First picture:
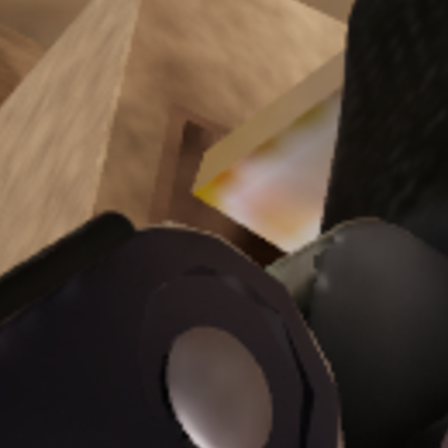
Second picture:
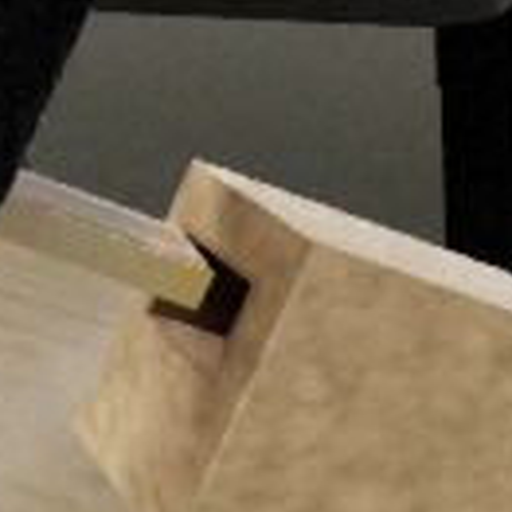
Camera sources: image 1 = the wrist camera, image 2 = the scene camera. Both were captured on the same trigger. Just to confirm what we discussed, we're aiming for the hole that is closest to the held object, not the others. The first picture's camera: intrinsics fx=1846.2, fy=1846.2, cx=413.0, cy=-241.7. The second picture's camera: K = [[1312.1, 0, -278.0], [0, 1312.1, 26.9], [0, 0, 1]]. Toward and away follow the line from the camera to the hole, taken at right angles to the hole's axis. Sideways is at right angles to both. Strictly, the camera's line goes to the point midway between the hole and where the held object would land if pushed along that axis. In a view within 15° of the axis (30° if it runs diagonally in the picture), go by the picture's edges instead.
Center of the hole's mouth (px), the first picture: [261, 208]
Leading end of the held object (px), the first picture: [246, 208]
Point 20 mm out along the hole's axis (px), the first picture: [406, 73]
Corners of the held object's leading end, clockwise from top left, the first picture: [205, 151], [299, 220], [287, 265], [189, 195]
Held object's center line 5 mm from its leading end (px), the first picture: [288, 178]
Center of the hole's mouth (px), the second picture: [197, 299]
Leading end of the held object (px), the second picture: [192, 269]
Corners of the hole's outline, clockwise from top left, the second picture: [184, 230], [252, 284], [210, 374], [147, 311]
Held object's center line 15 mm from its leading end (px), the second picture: [53, 218]
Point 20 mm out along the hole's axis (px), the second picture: [23, 239]
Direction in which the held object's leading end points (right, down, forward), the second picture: [0.94, 0.35, 0.03]
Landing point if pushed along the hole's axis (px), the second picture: [224, 280]
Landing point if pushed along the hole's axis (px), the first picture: [221, 231]
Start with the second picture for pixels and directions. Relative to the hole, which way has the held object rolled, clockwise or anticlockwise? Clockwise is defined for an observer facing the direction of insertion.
Clockwise
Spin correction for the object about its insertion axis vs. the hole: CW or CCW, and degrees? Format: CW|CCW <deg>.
CCW 9
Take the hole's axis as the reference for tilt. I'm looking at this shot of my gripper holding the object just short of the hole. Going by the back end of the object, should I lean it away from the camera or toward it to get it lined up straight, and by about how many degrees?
Toward the camera, 7°
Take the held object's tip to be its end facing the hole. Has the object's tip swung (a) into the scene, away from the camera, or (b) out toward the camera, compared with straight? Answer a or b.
b
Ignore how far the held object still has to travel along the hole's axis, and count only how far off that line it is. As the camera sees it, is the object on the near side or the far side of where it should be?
the near side
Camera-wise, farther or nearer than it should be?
Nearer
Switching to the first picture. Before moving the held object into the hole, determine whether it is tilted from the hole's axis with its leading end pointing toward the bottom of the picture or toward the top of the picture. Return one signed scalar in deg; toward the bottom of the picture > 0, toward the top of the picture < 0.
-6
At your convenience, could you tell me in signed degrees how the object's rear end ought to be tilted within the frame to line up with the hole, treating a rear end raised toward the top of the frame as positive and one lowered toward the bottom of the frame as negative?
+6°
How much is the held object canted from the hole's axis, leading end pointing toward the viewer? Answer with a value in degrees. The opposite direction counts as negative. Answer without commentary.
4
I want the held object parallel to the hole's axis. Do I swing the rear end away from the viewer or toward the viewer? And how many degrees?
Toward, 4°
